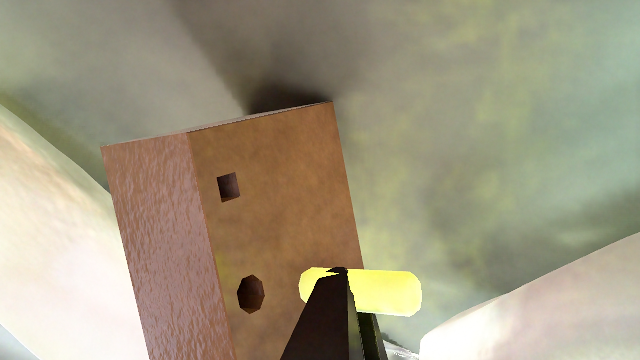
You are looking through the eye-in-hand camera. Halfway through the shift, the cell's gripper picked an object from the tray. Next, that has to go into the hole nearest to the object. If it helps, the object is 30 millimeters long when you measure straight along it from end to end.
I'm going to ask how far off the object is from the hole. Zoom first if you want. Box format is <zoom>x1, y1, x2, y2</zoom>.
<zoom>190, 120, 430, 360</zoom>
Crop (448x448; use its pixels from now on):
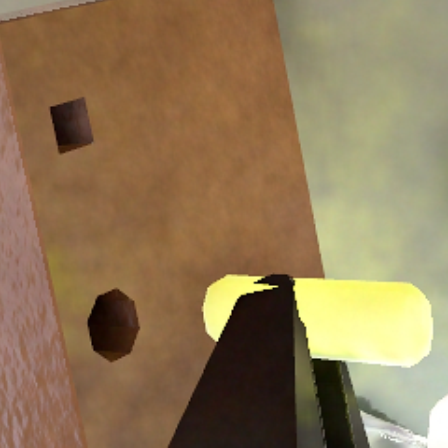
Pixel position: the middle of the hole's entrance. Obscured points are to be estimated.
(113, 325)
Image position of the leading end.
(217, 311)
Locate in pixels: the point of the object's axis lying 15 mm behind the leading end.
(314, 317)
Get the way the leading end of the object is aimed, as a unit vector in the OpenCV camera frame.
[-0.76, 0.05, 0.65]
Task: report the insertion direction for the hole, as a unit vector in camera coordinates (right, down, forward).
[-0.76, 0.06, 0.65]
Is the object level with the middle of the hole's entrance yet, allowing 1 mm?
no
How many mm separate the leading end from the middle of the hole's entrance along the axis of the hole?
17.2 mm
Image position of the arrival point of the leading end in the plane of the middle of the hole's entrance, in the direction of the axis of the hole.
(118, 305)
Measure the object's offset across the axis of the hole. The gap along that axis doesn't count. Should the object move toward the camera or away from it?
toward
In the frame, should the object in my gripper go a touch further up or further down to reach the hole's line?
down
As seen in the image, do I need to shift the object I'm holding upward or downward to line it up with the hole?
downward
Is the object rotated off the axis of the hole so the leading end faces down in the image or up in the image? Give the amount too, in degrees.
0 degrees
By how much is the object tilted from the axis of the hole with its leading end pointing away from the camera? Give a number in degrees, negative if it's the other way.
0
